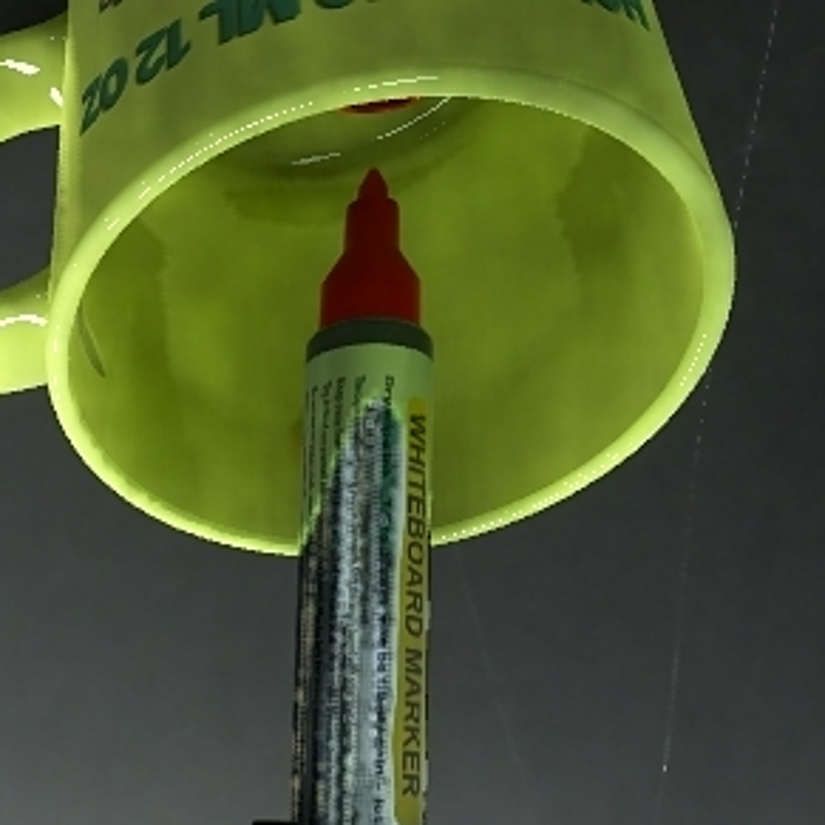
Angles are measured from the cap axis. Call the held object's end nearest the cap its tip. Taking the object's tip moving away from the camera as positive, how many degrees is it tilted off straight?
11°
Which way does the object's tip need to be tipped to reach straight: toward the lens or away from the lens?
Toward the lens, by 11°.
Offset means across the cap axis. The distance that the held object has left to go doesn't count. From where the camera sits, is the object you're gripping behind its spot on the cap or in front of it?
In front
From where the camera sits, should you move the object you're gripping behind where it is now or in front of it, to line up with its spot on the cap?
Behind
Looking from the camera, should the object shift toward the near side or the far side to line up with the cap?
Far side
